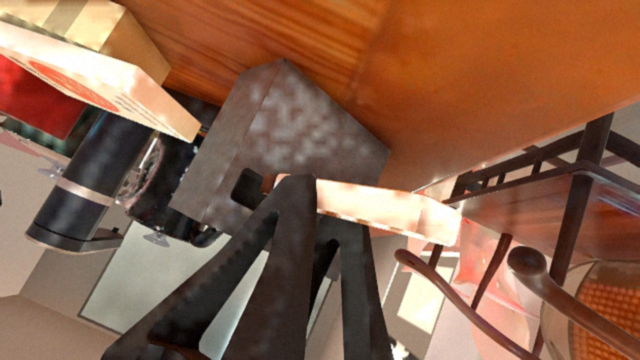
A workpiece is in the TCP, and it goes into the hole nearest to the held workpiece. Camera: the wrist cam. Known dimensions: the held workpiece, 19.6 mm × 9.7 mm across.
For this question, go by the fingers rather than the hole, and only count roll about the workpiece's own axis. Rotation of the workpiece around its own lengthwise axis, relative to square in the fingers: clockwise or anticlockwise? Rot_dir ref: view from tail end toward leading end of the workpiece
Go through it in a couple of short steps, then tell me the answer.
Across its leading end, its midline runs from (276, 200) to (283, 177)
Square in the fingers, that would run from (274, 199) to (284, 178)
So it's rolled about 11° anticlockwise
=> anticlockwise
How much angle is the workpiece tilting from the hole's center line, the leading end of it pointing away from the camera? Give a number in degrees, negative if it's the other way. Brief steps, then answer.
Leading end at (279, 188)
50 mm back along its center line: (373, 208)
If it were straight, that would be at (370, 207)
The difference has a component of 2.7 px further from the camera
At about 2.37 px/mm, that's 2.7 / 2.37 = 1.1 mm
Its tail end leans asin(1.1 / 50) = 1° that way, so its leading end points nearer to the camera
=> -1
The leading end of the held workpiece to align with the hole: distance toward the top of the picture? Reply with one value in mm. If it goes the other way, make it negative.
-4.2
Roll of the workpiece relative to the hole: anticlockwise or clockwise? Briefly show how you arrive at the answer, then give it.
Across its leading end, its midline runs from (276, 200) to (283, 177)
Matched to the hole, that would run from (274, 199) to (284, 178)
So it's rolled about 10° anticlockwise
=> anticlockwise
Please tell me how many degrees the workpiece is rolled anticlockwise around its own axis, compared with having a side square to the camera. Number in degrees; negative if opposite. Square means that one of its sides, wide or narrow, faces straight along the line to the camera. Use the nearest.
-6
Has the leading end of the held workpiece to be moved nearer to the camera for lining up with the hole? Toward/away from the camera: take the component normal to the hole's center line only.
yes
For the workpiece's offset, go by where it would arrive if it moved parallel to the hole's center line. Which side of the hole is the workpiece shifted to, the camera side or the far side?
The far side, 5.4 mm.
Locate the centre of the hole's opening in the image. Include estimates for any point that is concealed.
(260, 195)
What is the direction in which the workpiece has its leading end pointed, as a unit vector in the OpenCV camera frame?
[-0.63, -0.09, 0.77]
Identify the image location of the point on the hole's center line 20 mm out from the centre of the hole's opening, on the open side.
(288, 202)
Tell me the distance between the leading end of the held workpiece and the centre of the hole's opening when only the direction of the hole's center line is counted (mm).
3.9 mm
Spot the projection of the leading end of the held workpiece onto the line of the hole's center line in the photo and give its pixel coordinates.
(265, 196)
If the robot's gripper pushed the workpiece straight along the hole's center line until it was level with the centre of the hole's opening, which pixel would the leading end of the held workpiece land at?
(274, 187)
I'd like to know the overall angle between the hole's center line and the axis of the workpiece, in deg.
1°
